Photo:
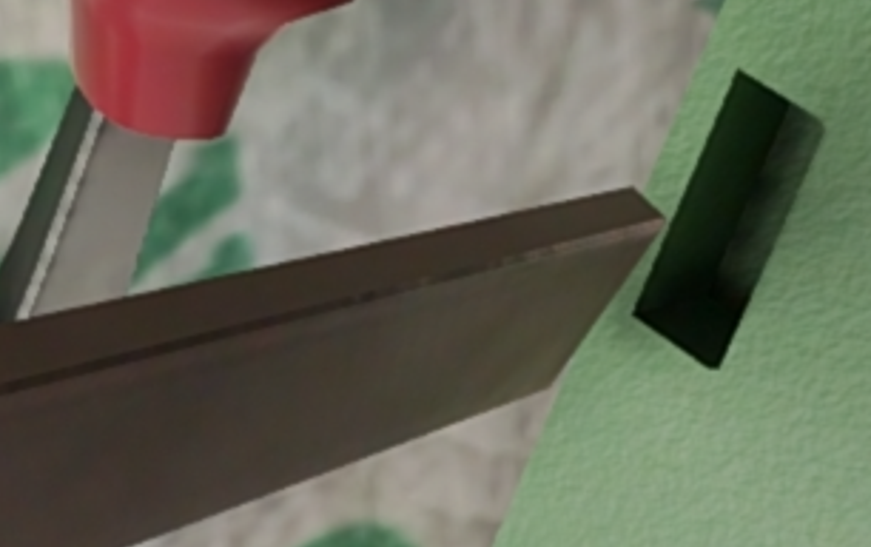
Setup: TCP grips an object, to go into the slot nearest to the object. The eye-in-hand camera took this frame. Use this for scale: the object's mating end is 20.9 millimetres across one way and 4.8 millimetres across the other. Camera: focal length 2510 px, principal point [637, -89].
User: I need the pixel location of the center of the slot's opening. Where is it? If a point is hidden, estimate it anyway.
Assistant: [727, 222]
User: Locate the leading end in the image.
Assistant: [591, 289]
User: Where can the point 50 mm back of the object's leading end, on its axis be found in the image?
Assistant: [268, 388]
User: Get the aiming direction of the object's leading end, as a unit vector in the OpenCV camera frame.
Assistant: [0.46, -0.01, 0.89]
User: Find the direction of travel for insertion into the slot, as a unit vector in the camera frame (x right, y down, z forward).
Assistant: [0.55, -0.01, 0.83]
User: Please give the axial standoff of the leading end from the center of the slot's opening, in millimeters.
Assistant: 11.7 mm
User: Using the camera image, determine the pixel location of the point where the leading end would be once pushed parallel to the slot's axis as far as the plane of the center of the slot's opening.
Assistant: [662, 272]
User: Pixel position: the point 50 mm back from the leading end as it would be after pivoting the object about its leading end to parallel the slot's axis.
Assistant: [208, 378]
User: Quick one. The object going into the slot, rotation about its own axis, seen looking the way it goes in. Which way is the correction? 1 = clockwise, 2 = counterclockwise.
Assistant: 2
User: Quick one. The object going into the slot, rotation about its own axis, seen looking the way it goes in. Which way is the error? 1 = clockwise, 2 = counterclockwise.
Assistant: 1
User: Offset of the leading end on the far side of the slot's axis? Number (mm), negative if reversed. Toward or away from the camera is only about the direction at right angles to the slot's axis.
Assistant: 8.3
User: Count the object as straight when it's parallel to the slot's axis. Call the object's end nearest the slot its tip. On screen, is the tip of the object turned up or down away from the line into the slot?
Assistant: up
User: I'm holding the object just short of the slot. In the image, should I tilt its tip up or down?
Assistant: Down
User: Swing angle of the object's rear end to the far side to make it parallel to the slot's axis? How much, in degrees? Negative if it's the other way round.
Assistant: 6.2
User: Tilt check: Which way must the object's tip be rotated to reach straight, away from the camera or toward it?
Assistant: The tip must be rotated 6.2° toward the camera.
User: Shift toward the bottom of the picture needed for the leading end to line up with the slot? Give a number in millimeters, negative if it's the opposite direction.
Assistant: -3.3
